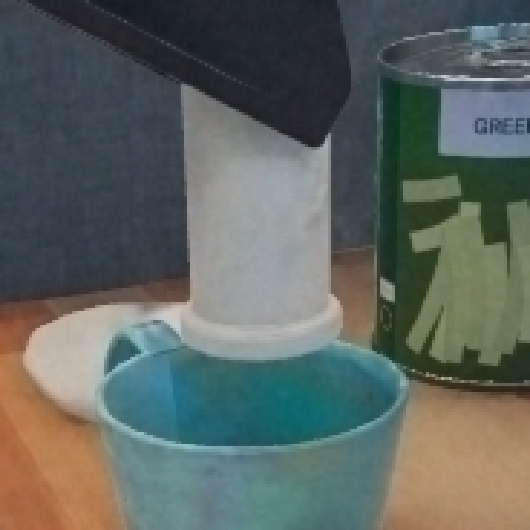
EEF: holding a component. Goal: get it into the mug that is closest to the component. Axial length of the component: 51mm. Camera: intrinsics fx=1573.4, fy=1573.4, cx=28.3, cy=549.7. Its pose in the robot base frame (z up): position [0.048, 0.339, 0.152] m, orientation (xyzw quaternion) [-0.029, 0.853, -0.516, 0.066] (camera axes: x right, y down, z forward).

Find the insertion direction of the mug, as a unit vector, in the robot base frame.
[0.00, 0.00, -1.00]

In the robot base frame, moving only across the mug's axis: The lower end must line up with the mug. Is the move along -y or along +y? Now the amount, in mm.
0.8 mm +y

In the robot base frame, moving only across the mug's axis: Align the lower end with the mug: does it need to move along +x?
yes

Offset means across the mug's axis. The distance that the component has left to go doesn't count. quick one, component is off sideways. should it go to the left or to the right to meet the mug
to the left

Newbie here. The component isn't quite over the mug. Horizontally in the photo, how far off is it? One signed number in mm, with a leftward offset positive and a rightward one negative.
-2.2 mm

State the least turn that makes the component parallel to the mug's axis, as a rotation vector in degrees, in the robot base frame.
[1, 0, 0]
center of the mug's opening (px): (249, 386)
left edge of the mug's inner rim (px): (103, 391)
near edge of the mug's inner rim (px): (250, 446)
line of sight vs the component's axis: 69 degrees
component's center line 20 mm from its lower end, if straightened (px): (259, 227)
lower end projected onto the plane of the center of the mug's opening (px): (261, 384)
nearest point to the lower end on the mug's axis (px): (248, 334)
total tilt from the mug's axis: 1 degree
